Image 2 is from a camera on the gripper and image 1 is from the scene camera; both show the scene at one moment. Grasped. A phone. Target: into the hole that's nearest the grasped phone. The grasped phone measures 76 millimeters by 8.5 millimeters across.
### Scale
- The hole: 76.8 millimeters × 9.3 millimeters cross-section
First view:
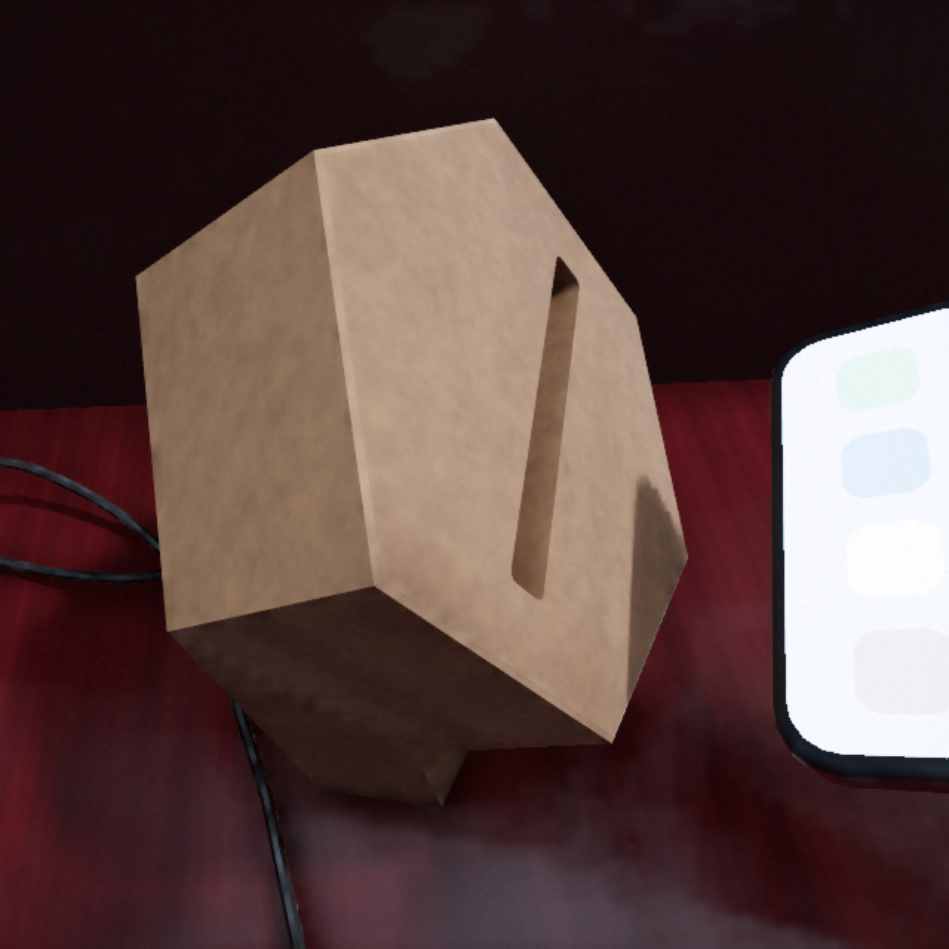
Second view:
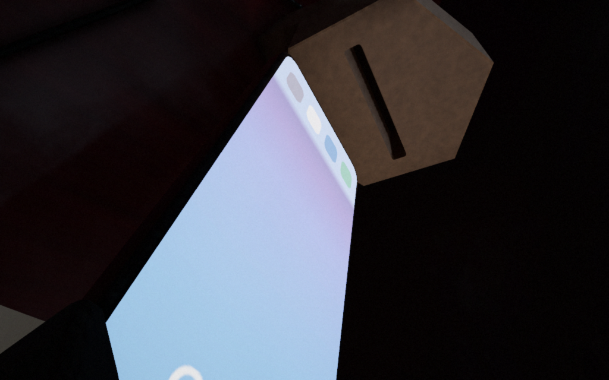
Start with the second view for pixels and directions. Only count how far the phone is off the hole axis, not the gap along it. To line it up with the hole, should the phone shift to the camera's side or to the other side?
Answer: the other side

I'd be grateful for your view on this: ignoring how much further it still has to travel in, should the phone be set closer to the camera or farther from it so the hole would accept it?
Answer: farther

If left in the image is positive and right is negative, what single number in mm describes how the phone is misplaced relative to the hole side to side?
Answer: +30.3 mm

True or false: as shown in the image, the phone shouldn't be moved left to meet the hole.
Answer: True

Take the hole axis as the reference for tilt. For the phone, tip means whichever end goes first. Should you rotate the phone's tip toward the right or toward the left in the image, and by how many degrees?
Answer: Toward the left, 3°

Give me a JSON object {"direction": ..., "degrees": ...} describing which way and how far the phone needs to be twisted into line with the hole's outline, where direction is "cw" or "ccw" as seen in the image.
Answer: {"direction": "cw", "degrees": 2}

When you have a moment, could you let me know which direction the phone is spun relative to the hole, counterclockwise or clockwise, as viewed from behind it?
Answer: Counterclockwise

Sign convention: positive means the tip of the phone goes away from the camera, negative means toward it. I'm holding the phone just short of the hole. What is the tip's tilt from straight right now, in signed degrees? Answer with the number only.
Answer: 3
